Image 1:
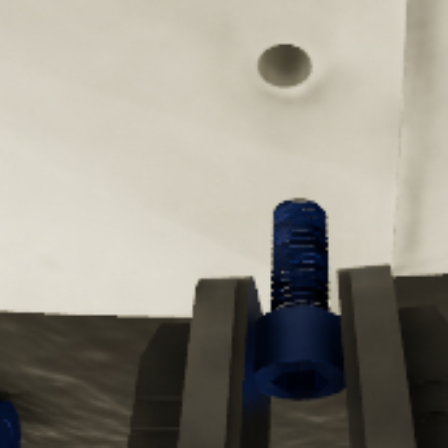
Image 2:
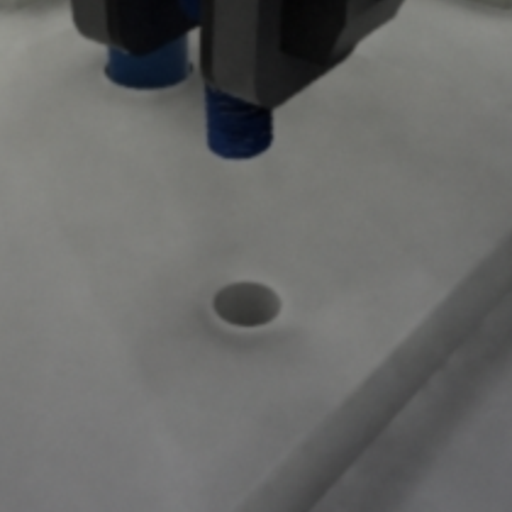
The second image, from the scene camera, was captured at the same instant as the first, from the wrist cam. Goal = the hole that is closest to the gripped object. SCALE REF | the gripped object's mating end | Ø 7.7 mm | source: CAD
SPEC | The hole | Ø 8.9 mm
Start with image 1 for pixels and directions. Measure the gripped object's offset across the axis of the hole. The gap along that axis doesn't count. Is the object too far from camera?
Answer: Yes
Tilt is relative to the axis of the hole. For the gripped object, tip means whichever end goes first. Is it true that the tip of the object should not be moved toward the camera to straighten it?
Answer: Yes
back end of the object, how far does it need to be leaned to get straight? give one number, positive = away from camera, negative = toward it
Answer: -3.8°
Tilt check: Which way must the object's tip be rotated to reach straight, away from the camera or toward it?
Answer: The tip must be rotated 3.8° away from the camera.
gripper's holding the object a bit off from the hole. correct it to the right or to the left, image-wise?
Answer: to the left
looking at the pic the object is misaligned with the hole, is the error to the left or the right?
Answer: to the right
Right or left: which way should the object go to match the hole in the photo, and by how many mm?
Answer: Left, 3 mm
